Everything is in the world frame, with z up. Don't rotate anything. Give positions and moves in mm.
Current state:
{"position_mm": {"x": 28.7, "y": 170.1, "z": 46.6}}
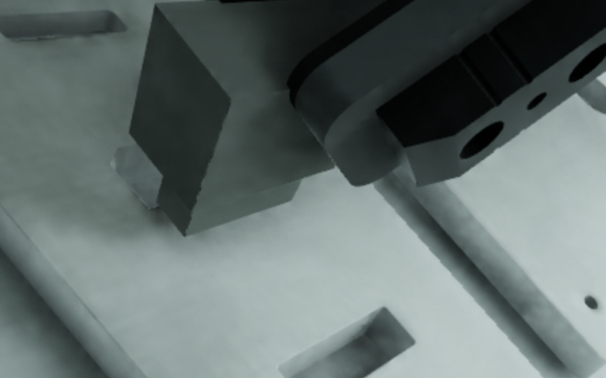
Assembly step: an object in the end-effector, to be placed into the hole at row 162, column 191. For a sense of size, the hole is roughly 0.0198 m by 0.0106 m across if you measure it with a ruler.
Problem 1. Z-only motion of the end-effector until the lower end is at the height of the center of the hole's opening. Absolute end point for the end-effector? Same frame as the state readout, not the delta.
{"x": 28.7, "y": 170.1, "z": 39.6}
